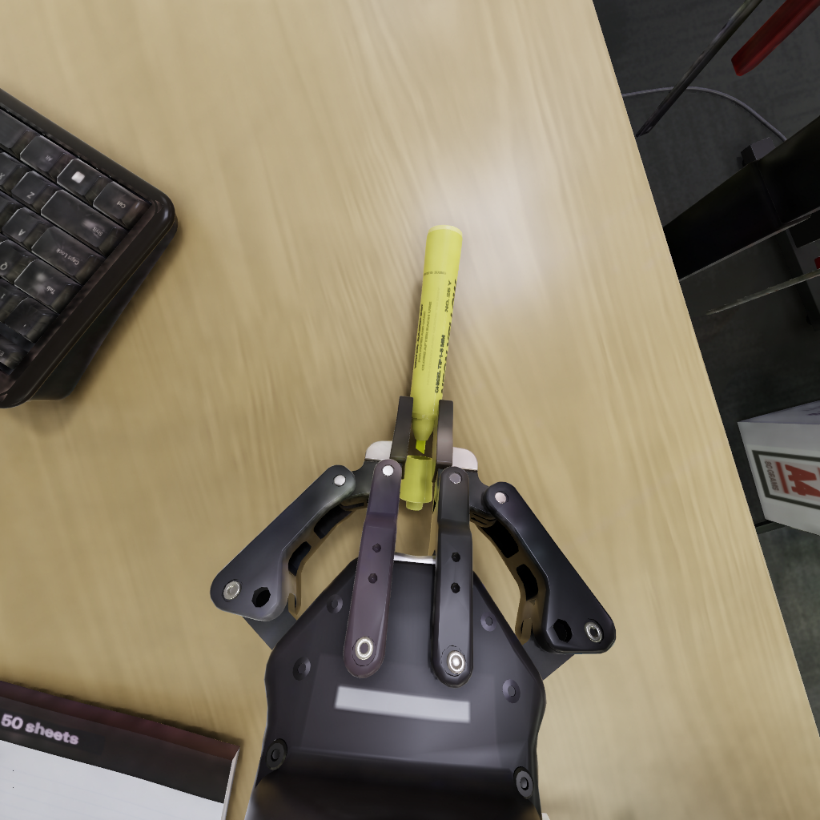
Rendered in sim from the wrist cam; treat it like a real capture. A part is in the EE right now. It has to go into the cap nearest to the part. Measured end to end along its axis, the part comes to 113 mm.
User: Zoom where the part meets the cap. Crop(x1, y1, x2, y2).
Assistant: crop(340, 370, 440, 470)
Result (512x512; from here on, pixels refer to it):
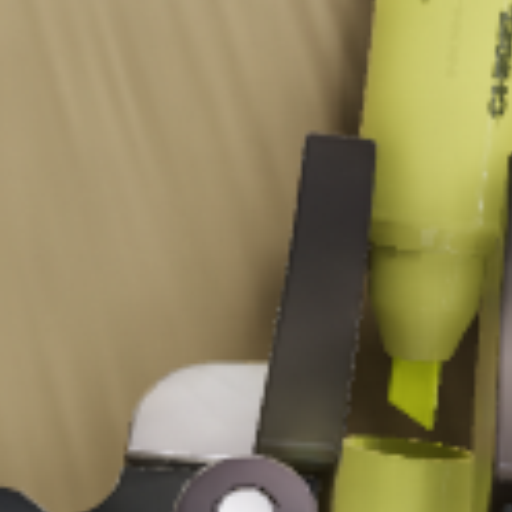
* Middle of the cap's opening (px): [409, 448]
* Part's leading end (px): [418, 425]
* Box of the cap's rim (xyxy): [349, 437, 469, 460]
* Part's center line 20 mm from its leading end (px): [440, 239]
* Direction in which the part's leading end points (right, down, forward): [-0.11, 0.99, 0.12]
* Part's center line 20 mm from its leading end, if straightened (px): [440, 238]
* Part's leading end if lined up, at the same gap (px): [413, 421]
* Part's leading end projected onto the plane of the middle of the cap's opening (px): [414, 453]
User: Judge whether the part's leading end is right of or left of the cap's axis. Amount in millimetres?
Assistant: 1 mm right
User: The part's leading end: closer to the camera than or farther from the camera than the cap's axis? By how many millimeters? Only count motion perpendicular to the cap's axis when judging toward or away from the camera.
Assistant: Unclear from this view: somewhere between 5 mm closer and 8 mm farther. I'd look again from closer, or from another side.
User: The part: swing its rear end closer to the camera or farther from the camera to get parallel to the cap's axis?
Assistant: Farther
